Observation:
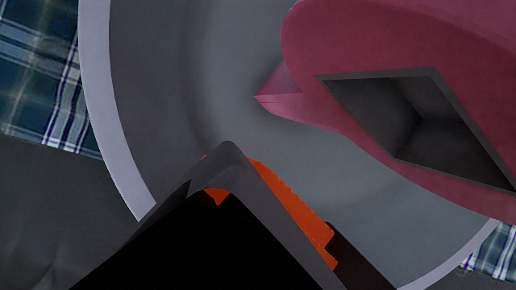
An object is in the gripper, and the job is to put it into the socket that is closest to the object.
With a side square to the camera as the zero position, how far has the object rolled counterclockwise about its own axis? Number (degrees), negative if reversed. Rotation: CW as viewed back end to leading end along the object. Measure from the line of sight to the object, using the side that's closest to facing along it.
-28

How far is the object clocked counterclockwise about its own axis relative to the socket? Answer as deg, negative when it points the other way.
0

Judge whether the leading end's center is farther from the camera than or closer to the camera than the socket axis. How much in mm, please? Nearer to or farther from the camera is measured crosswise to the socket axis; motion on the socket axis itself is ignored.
9.8 mm farther

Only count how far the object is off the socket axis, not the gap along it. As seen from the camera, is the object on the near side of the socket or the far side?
far

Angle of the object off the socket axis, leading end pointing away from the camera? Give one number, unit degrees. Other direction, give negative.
7

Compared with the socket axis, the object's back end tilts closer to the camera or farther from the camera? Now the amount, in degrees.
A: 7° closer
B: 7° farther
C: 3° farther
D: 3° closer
A

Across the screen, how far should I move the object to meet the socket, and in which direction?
14.9 mm to the right

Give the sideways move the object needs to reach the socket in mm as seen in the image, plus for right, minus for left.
+14.9 mm
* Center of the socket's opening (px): (406, 129)
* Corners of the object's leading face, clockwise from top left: (225, 147), (263, 161), (340, 237), (285, 205)
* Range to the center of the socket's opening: 7.6 cm
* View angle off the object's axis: 83°
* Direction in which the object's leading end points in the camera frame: [0.64, -0.74, 0.19]
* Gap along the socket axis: 27.4 mm
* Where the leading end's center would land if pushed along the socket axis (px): (343, 104)
